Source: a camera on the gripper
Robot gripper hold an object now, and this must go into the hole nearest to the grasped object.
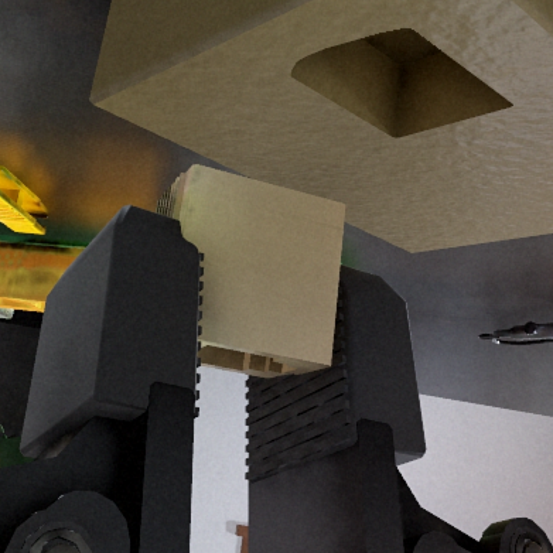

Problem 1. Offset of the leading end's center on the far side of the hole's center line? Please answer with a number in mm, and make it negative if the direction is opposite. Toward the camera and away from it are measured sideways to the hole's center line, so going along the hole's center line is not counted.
4

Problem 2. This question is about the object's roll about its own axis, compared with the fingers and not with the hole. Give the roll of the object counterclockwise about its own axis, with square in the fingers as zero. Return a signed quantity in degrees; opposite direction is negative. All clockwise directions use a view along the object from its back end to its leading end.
9

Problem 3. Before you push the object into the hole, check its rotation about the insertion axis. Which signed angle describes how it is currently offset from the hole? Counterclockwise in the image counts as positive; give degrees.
+21°

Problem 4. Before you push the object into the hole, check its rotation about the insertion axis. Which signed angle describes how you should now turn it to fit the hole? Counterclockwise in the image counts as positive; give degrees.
-21°

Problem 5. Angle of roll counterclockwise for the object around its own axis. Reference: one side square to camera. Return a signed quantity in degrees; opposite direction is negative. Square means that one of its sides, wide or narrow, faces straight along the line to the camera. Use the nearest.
-18

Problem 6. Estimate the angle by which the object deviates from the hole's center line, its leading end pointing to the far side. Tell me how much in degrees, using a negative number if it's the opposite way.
1

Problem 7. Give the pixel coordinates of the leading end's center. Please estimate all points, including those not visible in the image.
(245, 204)

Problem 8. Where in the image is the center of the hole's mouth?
(396, 87)

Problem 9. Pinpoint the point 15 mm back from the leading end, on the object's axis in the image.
(226, 350)

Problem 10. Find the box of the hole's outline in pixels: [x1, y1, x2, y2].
[289, 31, 513, 135]

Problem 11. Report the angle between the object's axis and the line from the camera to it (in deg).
69°

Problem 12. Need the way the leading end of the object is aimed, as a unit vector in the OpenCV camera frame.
[0.12, -0.93, 0.34]

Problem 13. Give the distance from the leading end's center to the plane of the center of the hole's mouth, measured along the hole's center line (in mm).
13 mm

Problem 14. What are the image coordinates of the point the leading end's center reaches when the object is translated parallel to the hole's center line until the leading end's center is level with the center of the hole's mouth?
(262, 91)
